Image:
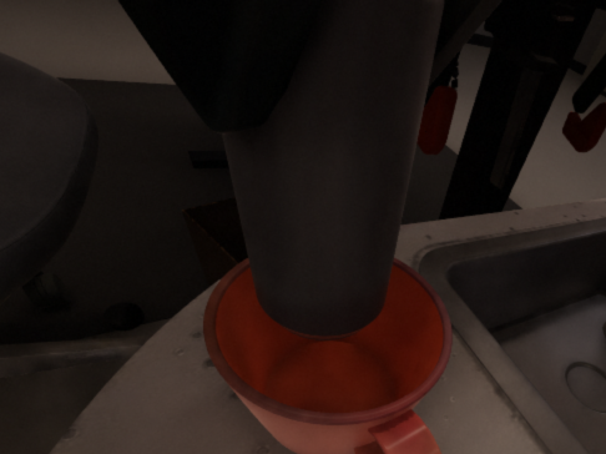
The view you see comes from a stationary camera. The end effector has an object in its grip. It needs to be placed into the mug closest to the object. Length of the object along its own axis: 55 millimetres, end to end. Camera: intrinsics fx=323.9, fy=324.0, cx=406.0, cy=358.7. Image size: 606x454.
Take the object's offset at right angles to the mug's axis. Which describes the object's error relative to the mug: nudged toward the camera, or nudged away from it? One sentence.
It's nudged away from the camera.

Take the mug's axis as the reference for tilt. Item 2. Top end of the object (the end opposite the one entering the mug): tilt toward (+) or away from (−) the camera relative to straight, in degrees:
-2°

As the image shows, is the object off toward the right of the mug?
No

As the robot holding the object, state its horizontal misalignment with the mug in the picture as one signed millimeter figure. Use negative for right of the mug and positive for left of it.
+3.7 mm
